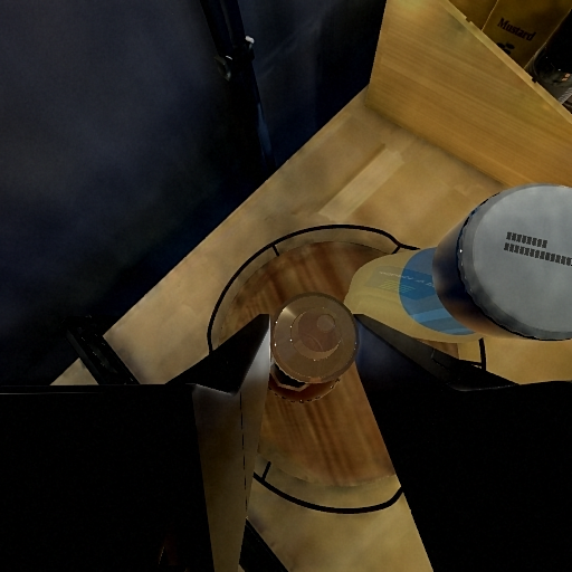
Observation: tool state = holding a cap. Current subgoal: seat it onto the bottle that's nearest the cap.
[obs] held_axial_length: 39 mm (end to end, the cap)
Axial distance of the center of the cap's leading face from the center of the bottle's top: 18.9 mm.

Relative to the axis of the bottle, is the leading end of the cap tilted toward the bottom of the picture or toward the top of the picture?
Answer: Down
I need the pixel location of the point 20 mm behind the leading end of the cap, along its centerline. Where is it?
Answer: x=316, y=333
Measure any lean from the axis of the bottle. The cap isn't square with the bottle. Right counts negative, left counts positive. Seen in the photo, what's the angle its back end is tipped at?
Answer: -8°
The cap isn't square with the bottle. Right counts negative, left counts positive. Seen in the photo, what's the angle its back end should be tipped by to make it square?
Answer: 8°
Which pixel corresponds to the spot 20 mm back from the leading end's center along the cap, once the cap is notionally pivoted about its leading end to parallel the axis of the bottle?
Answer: x=307, y=342
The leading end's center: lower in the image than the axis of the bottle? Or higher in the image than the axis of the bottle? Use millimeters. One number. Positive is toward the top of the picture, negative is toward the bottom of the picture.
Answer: 9.6
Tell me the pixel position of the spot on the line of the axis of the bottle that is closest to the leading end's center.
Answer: x=290, y=366
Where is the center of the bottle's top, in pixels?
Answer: x=294, y=362
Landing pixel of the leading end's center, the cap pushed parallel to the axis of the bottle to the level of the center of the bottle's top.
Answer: x=310, y=339
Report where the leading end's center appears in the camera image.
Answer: x=309, y=340
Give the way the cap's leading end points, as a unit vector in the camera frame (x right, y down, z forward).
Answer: [-0.03, 0.30, 0.95]
